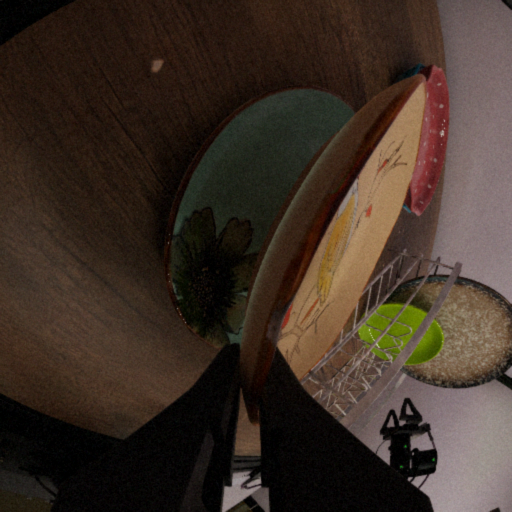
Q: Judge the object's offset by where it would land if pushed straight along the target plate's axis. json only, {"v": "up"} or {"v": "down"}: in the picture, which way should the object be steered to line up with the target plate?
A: {"v": "down"}
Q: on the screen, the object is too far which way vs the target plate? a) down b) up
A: b
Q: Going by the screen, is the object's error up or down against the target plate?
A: The error is up on the screen.
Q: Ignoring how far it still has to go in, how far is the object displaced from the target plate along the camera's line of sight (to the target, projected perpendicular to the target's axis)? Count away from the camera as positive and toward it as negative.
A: -22.7 mm
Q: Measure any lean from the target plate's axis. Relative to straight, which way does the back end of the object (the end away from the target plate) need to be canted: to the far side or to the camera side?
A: Camera side
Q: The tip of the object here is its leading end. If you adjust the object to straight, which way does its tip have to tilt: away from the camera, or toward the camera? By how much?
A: Away from the camera, 16 degrees
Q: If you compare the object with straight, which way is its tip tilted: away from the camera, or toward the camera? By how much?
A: Toward the camera, 16 degrees
